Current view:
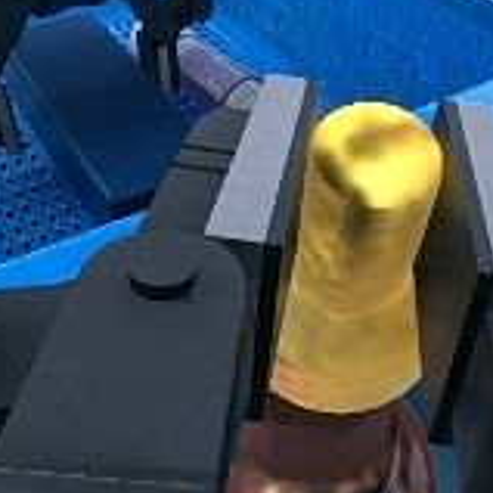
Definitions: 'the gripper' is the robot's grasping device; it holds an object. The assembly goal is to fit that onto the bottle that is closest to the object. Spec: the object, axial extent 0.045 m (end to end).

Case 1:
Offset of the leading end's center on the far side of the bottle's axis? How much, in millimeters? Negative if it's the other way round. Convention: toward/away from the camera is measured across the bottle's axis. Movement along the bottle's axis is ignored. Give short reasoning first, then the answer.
Leading end at (335, 309), bottle at (312, 361)
Gap along the axis ≈ 8.3 mm
Pushed straight on, it lands at (332, 340)
Its miss has a component of 22.7 px further from the camera
Scale that way ≈ 4.75 px/mm
Offset = 22.7 / 4.75 = 4.8 mm
Answer: 4.8
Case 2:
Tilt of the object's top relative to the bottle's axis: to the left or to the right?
right
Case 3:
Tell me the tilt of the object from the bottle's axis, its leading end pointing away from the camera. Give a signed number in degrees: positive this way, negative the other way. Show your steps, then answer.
Leading end at (335, 309)
30 mm back along its center line: (360, 218)
If it were straight, that would be at (350, 170)
The difference has a component of 39.8 px nearer to the camera
At about 4.73 px/mm, that's 39.8 / 4.73 = 8.4 mm
Its top leans asin(8.4 / 30) = 16° that way, so its leading end points further from the camera
Answer: 16
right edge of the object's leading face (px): (439, 321)
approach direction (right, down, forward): [-0.06, 0.77, 0.64]
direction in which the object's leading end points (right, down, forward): [-0.10, 0.55, 0.83]
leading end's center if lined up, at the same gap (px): (314, 330)
